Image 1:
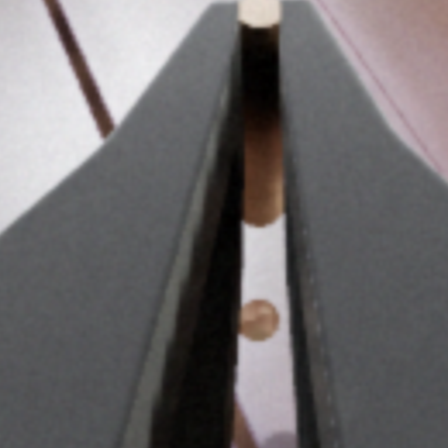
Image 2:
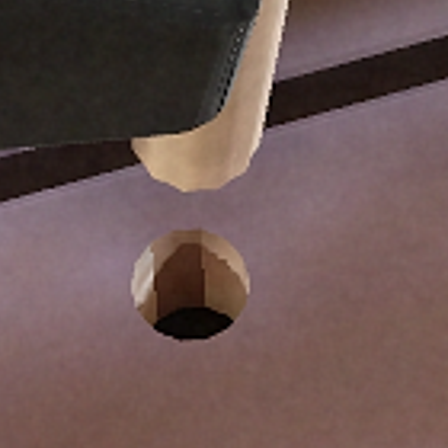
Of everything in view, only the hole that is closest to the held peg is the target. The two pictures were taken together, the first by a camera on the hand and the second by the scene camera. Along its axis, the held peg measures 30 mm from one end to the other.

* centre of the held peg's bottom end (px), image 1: (260, 210)
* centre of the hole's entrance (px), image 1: (257, 320)
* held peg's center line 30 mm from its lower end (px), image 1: (260, 10)
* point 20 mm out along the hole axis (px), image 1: (261, 224)
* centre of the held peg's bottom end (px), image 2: (194, 135)
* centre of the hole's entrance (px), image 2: (190, 284)
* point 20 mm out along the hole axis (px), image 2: (181, 149)
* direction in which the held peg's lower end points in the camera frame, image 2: [-0.08, 0.23, 0.97]
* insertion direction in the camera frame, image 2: [-0.01, 0.22, 0.97]
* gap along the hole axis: 21.9 mm
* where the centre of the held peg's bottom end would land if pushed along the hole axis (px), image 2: (202, 283)
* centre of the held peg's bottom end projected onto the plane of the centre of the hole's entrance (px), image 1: (256, 315)
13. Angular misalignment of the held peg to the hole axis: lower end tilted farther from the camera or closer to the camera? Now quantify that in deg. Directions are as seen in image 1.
closer, 4°
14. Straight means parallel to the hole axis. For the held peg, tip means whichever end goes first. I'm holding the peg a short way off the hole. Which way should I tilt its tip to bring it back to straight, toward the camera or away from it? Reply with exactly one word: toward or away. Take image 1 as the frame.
away
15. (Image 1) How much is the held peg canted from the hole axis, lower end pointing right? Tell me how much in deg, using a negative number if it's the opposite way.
1
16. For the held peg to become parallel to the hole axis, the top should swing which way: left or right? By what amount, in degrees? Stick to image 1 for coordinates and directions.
right, 1°
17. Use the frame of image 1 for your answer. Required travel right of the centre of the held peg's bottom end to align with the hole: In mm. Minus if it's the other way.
0.2
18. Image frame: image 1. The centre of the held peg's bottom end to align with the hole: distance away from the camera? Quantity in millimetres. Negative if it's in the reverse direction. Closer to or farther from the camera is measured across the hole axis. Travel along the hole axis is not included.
-0.6
